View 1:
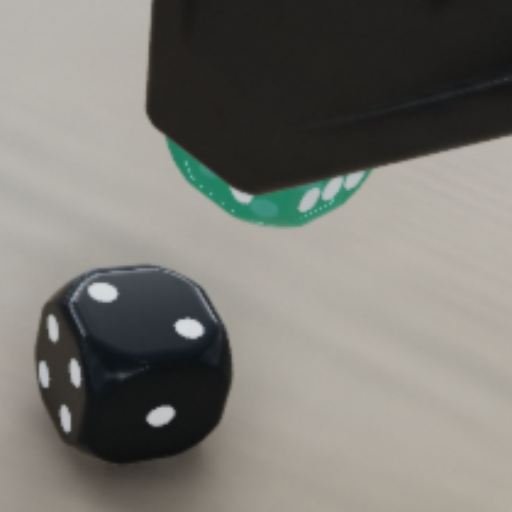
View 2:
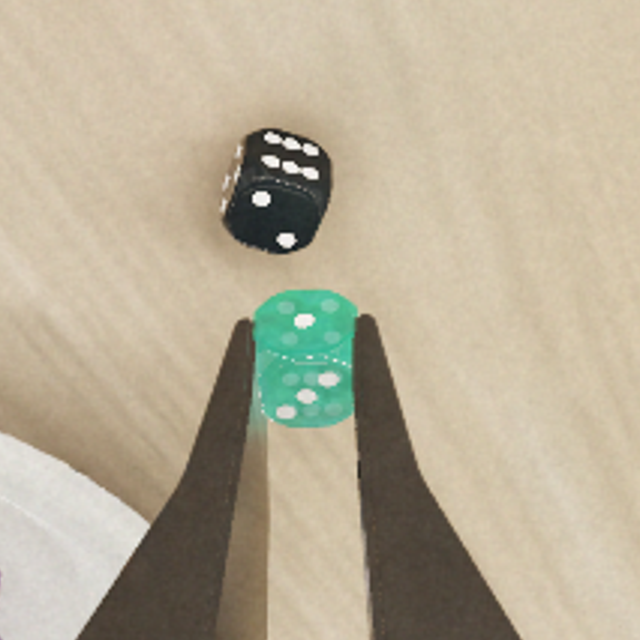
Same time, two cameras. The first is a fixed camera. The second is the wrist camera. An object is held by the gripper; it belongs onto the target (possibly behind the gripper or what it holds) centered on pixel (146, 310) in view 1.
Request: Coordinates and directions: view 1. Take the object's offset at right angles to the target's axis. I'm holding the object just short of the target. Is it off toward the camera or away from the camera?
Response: It's off away from the camera.
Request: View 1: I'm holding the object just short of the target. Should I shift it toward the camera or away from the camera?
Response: I should shift it toward the camera.
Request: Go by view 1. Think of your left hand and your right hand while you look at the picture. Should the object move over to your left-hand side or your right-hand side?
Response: It should move over to the left-hand side.
